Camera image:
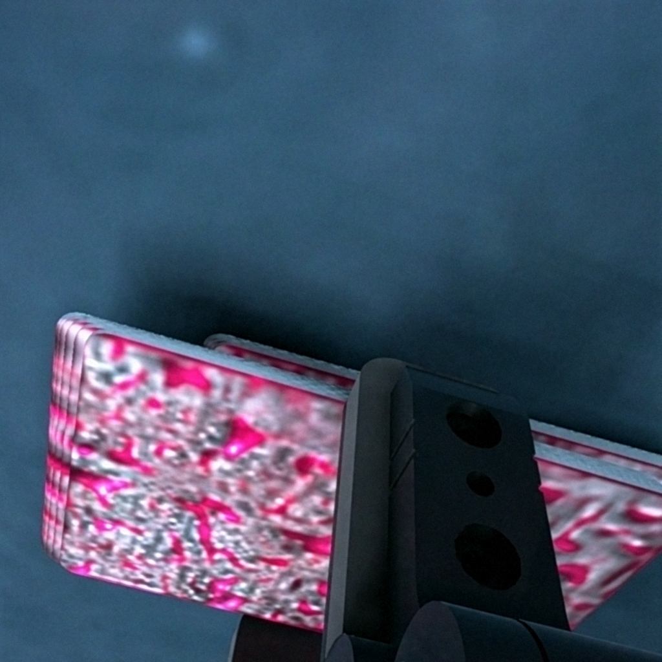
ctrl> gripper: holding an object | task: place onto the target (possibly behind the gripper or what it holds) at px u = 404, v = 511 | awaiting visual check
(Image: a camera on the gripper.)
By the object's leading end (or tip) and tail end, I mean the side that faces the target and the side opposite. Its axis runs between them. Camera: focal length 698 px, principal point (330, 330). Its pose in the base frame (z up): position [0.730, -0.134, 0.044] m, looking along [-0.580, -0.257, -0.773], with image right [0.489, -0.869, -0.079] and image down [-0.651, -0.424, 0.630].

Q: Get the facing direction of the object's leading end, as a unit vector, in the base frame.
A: [0.01, 0.00, -1.00]
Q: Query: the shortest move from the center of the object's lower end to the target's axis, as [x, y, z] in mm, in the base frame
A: [-7.5, -21.4, 0.0]
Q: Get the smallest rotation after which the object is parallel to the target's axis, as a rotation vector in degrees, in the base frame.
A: [0, 0, 0]
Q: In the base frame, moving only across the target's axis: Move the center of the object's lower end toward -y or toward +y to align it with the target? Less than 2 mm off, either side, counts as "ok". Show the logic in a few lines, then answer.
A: Move to the right ≈ 14.9 mm, along [0.49, -0.87, 0.00]
Move further from the camera ≈ 17.1 mm, along [-0.87, -0.49, 0.00]
y: 14.9 × -0.87 + 17.1 × -0.49 = -21.3 mm
So: -y
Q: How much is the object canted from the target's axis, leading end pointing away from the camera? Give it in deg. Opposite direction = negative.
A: 0
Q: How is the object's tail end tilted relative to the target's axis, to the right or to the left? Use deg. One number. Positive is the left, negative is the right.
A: 0
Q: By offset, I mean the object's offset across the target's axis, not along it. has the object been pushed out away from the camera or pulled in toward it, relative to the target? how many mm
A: pulled in toward the camera, 17.1 mm
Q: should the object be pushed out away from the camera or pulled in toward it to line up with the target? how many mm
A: pushed out away from the camera, 17.1 mm
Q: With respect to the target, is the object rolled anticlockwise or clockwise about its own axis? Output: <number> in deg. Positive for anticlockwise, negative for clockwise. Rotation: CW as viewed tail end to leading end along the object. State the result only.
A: 0
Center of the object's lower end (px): (320, 515)
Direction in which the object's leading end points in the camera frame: [0.09, -0.63, 0.77]
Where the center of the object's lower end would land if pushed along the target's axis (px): (327, 448)
